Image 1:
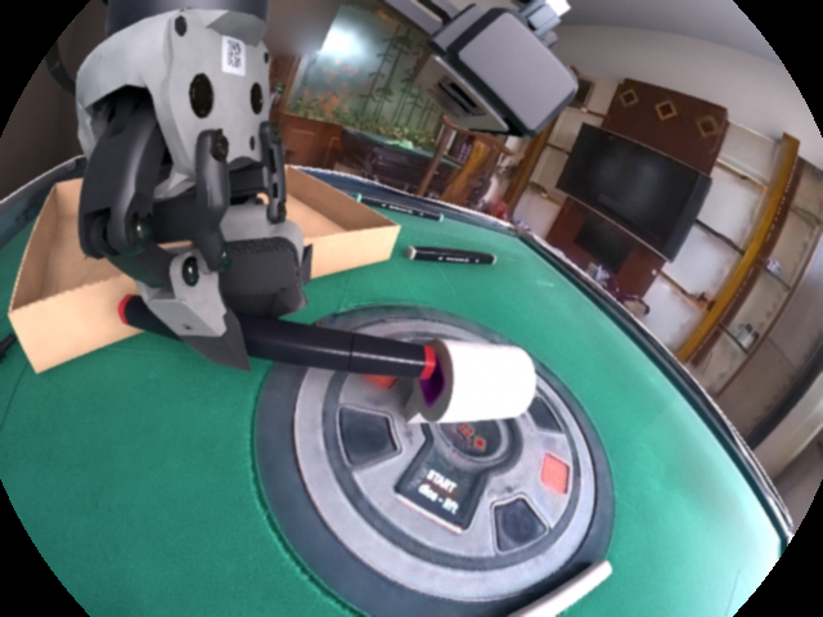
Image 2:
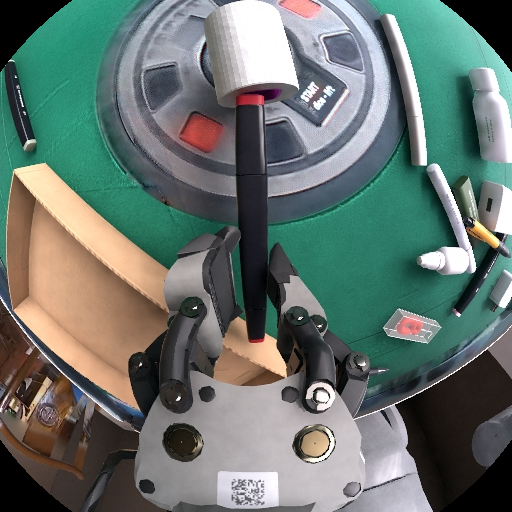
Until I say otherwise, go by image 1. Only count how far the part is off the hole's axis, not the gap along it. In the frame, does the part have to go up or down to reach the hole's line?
It has to go down in the frame.
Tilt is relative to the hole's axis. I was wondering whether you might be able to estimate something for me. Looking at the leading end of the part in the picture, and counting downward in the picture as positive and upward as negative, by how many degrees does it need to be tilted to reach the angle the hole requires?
-3°
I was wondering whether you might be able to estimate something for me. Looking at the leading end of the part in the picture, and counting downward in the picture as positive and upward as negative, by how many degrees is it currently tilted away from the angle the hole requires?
+3°
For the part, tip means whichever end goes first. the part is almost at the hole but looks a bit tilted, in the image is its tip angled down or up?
its tip is angled down.
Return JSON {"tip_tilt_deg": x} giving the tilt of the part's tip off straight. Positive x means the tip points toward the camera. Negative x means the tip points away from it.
{"tip_tilt_deg": 10}
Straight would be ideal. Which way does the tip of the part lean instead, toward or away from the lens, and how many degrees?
Toward the lens, 10°
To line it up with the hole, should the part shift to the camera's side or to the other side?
the other side
